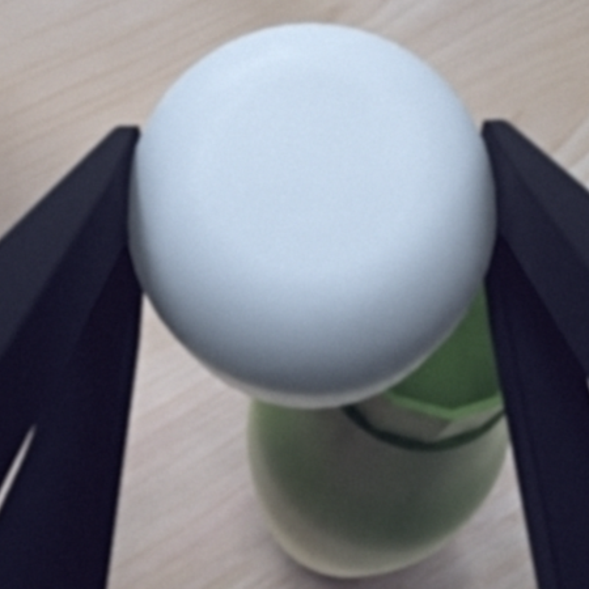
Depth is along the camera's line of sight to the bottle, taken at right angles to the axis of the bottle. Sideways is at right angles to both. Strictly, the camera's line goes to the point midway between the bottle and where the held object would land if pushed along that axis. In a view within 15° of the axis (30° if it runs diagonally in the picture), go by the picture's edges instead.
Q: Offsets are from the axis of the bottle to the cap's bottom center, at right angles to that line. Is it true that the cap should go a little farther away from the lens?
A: Yes

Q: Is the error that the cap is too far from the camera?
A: No

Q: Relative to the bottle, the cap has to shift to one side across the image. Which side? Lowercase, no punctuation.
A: right

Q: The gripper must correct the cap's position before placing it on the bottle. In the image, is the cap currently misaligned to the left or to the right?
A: To the left

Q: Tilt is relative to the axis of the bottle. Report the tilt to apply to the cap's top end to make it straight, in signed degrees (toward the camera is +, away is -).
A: -6°
